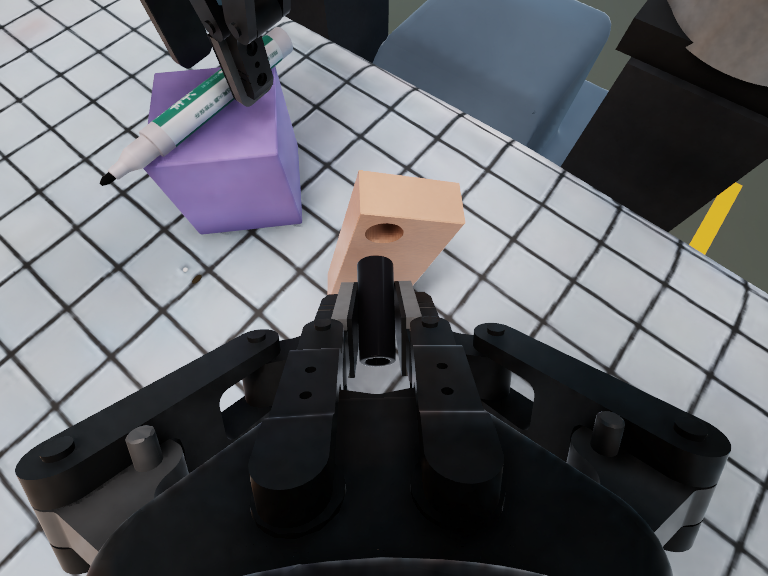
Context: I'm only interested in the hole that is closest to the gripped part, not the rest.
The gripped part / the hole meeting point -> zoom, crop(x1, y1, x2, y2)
crop(270, 200, 480, 410)
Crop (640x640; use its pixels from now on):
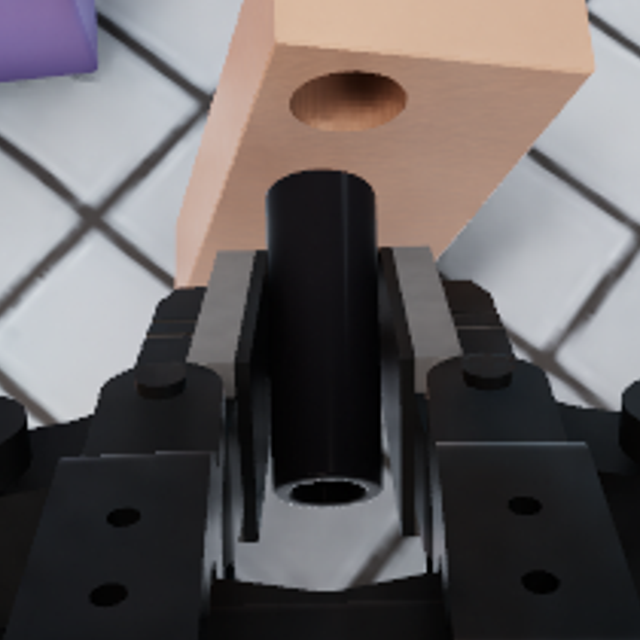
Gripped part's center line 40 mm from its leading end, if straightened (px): (335, 490)
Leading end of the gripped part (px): (320, 197)
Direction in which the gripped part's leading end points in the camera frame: [-0.03, -0.88, 0.47]
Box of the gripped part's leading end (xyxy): [265, 167, 376, 224]
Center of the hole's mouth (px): (348, 102)
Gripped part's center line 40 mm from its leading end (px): (328, 483)
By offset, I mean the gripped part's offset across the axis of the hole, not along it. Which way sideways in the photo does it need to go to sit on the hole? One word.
right
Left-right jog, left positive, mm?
-4.5 mm
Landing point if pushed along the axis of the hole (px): (316, 119)
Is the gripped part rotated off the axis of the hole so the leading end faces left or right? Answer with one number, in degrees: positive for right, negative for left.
1
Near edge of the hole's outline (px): (347, 71)
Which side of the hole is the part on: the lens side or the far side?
the far side
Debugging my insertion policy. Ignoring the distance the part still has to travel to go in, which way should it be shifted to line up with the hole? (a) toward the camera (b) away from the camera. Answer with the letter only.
a
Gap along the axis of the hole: 12.0 mm
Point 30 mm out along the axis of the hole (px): (360, 309)
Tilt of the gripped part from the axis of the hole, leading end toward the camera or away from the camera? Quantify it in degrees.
Away, 6 degrees
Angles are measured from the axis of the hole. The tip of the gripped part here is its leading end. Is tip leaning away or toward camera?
away
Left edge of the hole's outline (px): (289, 106)
